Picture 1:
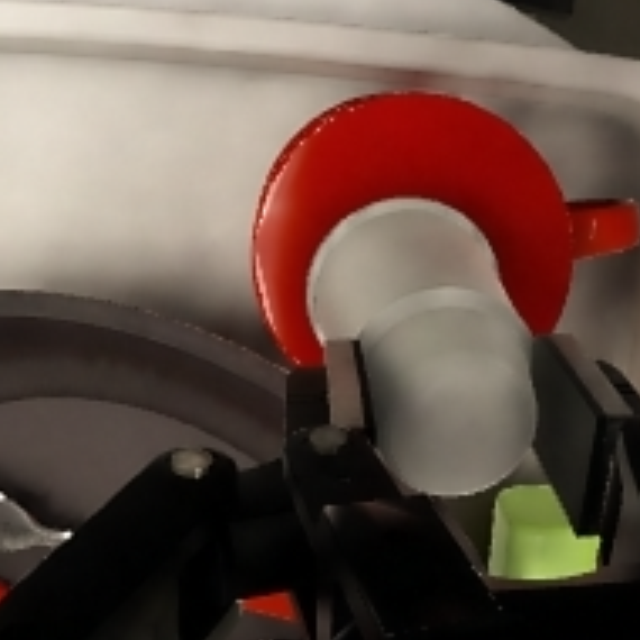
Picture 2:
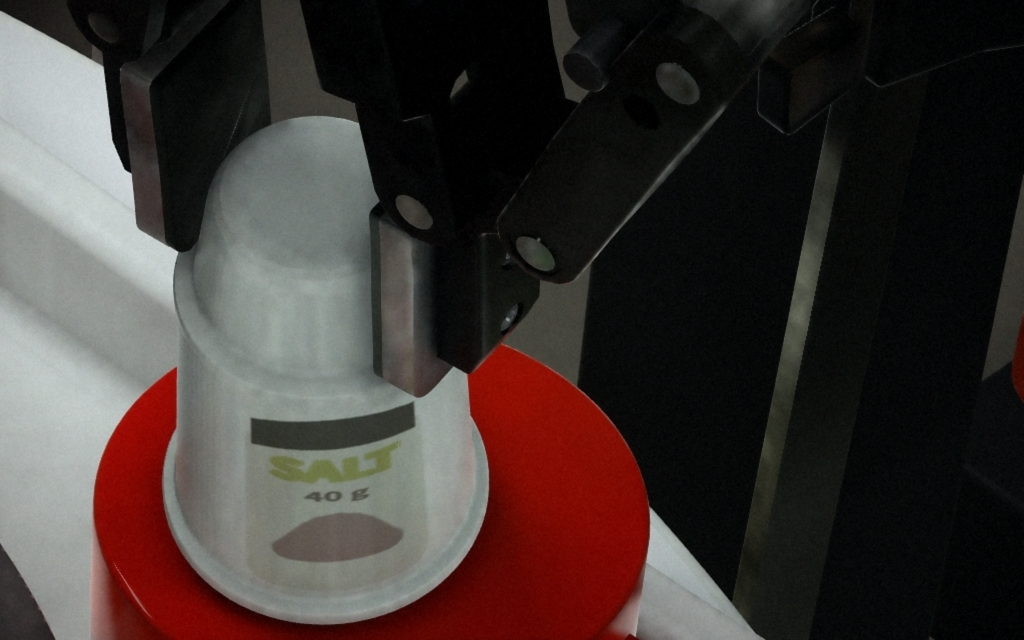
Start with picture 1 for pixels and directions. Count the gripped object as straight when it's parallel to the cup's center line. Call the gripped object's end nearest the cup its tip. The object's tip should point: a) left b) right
b
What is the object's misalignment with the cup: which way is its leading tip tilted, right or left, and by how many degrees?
Left, 5 degrees
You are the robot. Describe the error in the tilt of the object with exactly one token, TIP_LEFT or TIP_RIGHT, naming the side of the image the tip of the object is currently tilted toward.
TIP_LEFT
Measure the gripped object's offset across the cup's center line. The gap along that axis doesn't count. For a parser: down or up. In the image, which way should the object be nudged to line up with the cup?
up
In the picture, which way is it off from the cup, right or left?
left
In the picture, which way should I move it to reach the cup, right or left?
right
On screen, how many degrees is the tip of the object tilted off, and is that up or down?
12°, up
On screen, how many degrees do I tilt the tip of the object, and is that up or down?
12°, down
